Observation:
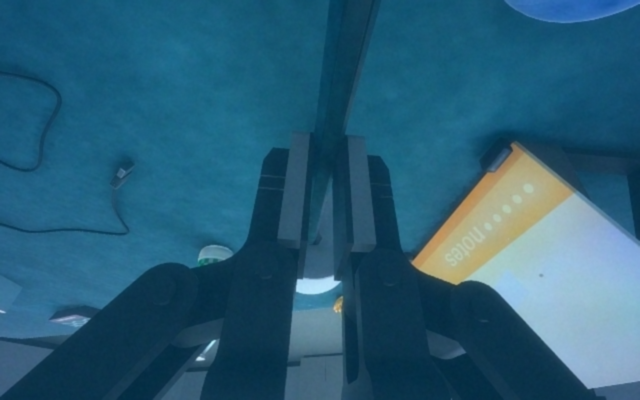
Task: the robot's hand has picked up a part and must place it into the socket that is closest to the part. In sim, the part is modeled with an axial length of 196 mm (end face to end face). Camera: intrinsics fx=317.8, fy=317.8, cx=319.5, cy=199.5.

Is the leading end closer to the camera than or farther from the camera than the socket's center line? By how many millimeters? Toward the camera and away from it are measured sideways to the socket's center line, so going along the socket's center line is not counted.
closer, 2 mm
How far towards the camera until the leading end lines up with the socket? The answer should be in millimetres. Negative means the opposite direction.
-2
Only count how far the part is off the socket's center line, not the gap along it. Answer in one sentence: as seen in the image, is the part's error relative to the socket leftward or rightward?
Its error is leftward.
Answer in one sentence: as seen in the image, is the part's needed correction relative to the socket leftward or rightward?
Its needed correction is rightward.
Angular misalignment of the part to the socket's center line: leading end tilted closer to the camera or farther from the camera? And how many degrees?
farther, 13°
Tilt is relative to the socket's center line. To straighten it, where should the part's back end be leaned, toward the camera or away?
It should be leaned away from the camera.
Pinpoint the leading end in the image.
(308, 238)
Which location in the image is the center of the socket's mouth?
(313, 237)
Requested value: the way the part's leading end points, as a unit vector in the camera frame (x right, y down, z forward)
[-0.08, 0.37, 0.92]
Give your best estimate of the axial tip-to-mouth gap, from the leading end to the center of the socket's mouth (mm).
2 mm
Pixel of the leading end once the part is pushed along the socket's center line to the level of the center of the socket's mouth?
(308, 239)
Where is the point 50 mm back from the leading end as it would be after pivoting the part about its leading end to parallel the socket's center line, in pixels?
(315, 186)
